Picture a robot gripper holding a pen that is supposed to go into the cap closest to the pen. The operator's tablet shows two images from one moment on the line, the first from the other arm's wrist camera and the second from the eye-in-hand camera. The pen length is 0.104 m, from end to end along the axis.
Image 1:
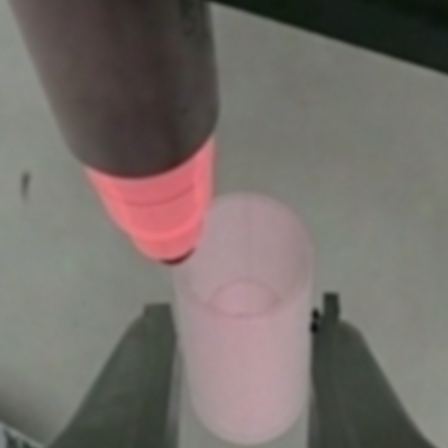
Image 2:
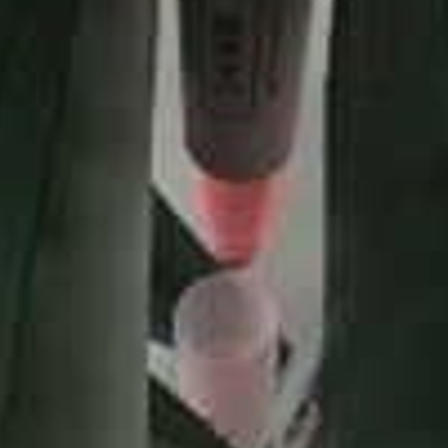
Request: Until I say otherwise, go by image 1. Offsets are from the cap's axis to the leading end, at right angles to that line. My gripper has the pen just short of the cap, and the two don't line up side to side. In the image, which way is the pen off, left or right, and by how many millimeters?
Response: Left, 5.6 mm

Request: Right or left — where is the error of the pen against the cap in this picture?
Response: Left
